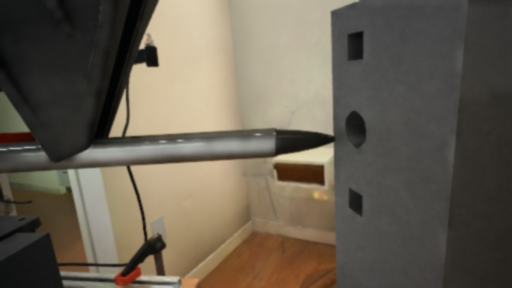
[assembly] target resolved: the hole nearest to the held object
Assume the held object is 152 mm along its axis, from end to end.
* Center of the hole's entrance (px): (355, 129)
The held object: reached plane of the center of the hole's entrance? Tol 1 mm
No
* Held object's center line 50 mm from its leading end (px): (175, 147)
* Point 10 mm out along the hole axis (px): (327, 134)
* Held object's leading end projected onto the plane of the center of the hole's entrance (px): (358, 134)
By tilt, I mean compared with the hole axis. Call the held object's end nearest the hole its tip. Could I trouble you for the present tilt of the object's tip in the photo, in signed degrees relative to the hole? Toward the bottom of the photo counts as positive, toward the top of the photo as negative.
+7°
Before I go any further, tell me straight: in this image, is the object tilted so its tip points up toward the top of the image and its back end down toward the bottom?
No
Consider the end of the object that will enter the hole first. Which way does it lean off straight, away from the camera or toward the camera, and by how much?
Toward the camera, 13°
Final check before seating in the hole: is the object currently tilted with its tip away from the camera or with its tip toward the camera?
It is tilted with its tip 13° toward the camera.
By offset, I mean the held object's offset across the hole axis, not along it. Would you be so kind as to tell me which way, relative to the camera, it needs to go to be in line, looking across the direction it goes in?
Away from the camera
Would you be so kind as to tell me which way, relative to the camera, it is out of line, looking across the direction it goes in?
Toward the camera
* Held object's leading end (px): (334, 138)
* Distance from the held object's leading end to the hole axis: 2.4 mm
